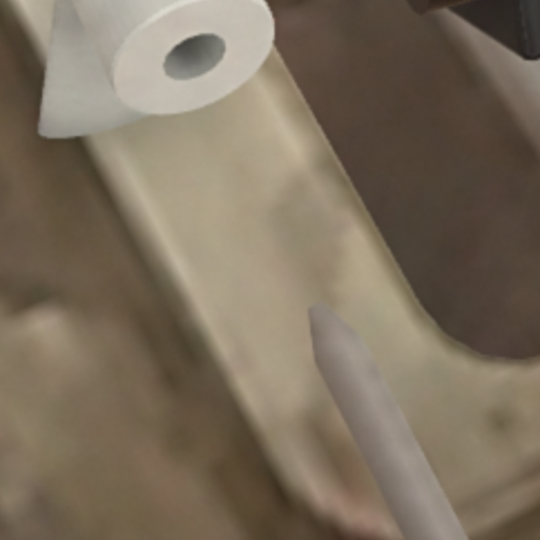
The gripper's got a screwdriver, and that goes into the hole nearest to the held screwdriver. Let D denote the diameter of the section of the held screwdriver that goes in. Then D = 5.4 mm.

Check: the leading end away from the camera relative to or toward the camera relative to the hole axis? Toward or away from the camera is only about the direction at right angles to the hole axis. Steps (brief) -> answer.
Leading end at (314, 304), hole at (194, 57)
Gap along the axis ≈ 31.4 mm
Pushed straight in, it lands at (202, 74)
Its miss has a component of 18.9 px away from the camera
Scale that way ≈ 5.43 px/mm
Offset = 18.9 / 5.43 = 3.5 mm
So: away
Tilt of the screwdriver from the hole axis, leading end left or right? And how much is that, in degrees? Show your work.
Leading end at (314, 304)
20 mm back along its center line: (399, 468)
If it were straight, that would be at (395, 468)
The difference has a component of 3.1 px right
At about 10.45 px/mm, that's 3.1 / 10.45 = 0.3 mm
Its rear end leans asin(0.3 / 20) = 1° that way, so its leading end points left
So: left, 1 degree
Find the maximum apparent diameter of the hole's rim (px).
67 px
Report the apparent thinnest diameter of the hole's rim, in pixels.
39 px
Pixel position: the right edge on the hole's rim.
(225, 42)
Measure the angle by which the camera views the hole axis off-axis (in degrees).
54 degrees
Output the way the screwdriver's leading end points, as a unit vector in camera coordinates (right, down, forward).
[-0.36, -0.75, 0.55]
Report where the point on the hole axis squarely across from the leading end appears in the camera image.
(308, 287)
